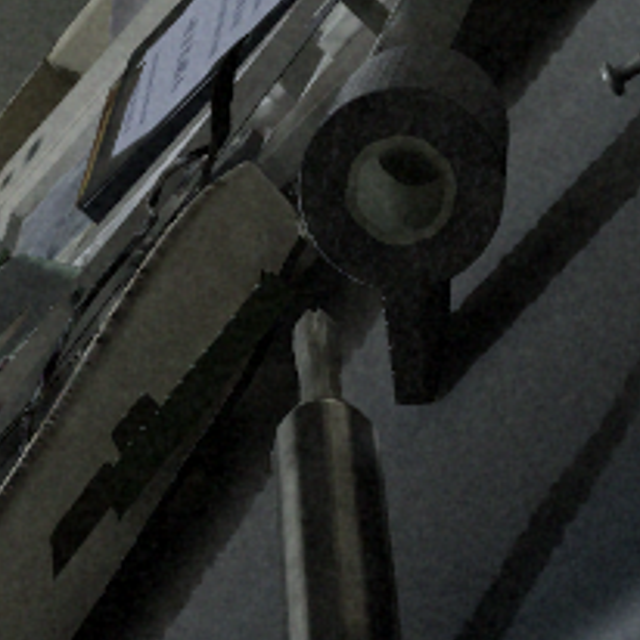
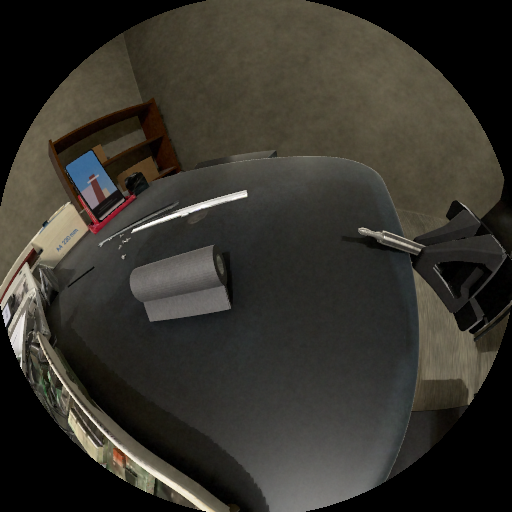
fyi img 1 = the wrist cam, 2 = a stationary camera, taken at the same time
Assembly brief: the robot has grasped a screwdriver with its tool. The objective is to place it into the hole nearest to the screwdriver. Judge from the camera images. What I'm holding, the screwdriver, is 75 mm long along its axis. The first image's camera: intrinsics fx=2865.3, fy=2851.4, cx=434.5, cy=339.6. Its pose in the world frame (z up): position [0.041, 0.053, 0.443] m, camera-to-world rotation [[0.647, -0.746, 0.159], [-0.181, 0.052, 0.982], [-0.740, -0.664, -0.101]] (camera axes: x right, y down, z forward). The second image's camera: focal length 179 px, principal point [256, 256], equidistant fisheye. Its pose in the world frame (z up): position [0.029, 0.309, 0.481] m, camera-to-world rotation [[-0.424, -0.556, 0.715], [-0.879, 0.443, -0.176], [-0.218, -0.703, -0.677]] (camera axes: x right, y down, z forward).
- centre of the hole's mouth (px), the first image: [400, 190]
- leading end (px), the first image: [314, 315]
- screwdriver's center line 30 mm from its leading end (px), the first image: [337, 591]
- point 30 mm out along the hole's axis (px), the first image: [384, 239]
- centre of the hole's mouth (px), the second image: [220, 265]
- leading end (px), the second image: [358, 229]
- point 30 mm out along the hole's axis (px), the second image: [285, 248]
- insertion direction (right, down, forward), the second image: [-0.97, 0.24, 0.06]
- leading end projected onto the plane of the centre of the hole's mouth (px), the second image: [218, 264]
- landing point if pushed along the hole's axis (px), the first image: [367, 189]
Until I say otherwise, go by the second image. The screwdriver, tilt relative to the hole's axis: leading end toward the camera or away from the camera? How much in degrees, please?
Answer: toward, 5°
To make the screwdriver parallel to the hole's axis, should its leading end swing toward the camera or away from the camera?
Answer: away
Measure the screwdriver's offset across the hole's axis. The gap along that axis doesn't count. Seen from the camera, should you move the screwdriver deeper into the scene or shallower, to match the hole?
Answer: Deeper
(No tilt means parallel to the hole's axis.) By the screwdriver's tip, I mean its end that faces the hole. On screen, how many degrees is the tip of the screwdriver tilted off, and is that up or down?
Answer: 24°, up
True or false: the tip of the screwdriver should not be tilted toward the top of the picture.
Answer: True
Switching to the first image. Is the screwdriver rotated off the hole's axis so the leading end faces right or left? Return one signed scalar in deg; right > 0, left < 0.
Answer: -6
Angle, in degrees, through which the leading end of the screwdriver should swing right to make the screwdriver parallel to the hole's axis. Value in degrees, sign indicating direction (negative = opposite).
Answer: +6
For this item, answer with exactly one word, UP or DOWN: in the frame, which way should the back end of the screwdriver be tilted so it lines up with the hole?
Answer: UP
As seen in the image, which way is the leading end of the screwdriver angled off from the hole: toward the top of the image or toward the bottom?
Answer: top
